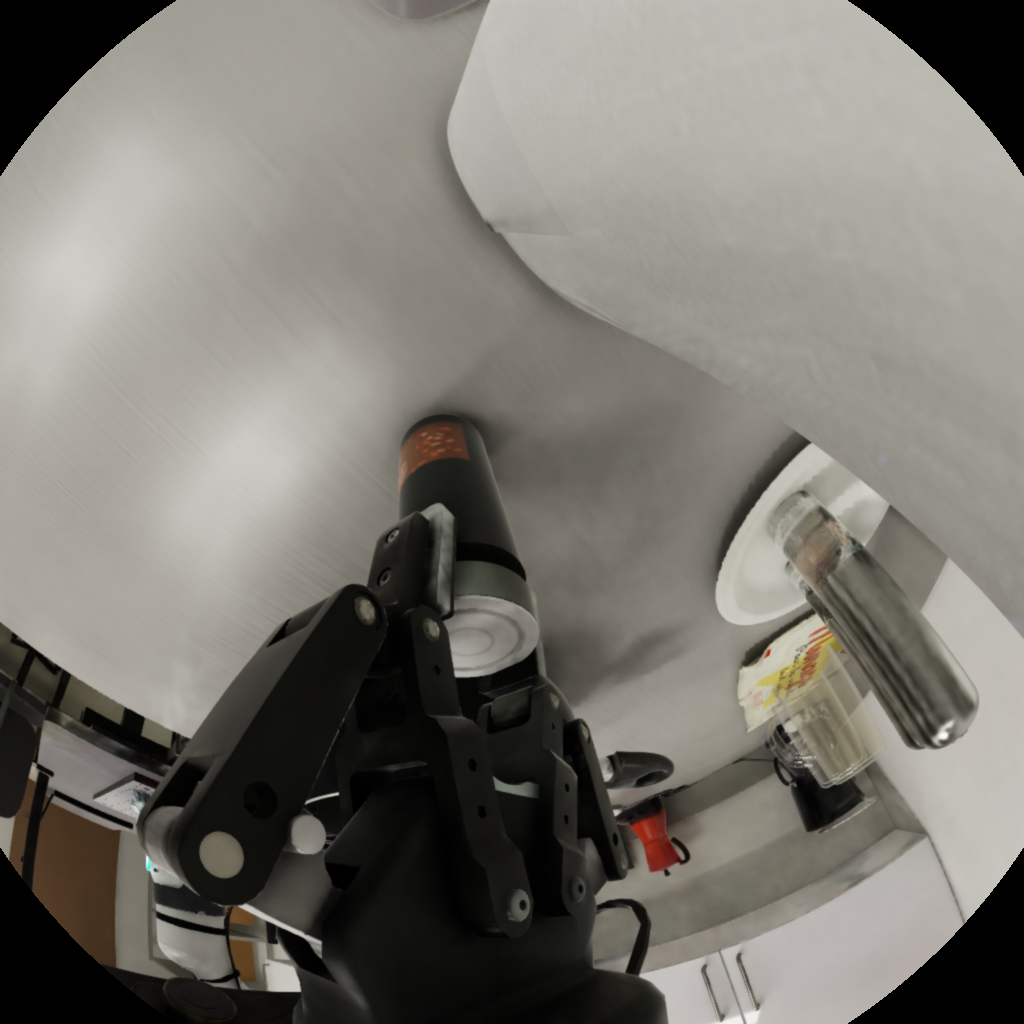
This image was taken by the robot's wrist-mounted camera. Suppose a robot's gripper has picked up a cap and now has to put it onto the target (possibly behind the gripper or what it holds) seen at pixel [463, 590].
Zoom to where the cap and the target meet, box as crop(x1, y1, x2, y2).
crop(360, 470, 630, 740)
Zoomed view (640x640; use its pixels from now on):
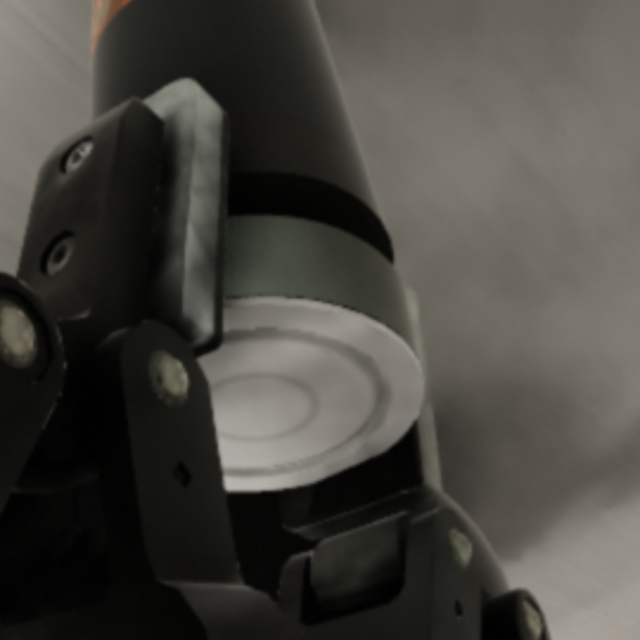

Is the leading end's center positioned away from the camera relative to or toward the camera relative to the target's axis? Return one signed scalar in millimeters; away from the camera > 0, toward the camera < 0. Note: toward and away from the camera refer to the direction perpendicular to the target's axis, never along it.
+0.2

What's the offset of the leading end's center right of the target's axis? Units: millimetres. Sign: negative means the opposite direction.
-0.1

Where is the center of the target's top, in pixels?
(245, 286)

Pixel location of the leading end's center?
(251, 326)

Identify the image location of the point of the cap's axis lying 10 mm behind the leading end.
(255, 390)

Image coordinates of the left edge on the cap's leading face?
(96, 339)

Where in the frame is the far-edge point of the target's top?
(261, 376)

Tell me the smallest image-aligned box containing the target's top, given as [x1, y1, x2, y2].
[94, 173, 393, 377]

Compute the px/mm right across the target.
7.6

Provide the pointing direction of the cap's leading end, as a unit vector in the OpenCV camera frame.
[-0.12, -0.62, 0.77]

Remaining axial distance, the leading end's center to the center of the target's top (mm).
6.7 mm

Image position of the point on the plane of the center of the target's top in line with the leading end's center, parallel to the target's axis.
(244, 287)
